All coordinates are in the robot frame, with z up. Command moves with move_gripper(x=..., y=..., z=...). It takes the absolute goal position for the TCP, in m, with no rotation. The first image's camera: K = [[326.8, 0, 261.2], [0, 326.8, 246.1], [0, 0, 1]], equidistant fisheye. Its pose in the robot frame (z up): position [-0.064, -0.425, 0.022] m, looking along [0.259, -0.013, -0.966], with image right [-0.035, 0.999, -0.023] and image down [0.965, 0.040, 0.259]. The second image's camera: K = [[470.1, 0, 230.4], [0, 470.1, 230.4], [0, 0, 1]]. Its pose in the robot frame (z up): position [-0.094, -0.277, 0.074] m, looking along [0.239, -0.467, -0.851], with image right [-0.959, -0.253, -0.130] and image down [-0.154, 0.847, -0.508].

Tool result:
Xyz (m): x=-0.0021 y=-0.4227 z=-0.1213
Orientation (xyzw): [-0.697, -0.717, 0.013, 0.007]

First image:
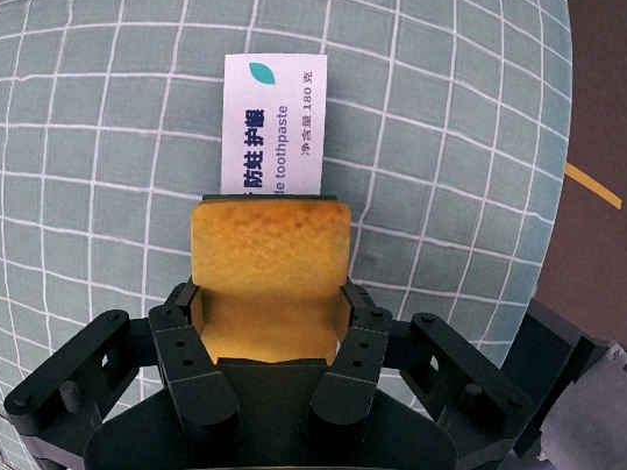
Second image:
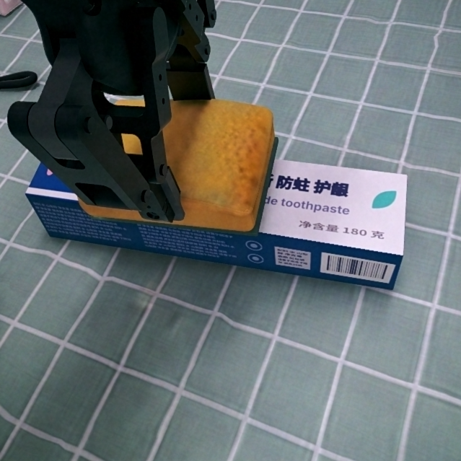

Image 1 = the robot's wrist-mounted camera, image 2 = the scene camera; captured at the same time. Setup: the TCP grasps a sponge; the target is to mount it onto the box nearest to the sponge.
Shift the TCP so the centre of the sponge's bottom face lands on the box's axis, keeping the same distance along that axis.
move_gripper(x=-0.0126, y=-0.4235, z=-0.1213)
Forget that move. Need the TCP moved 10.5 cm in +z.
move_gripper(x=-0.0021, y=-0.4227, z=-0.0163)
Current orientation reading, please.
[-0.697, -0.717, 0.013, 0.007]
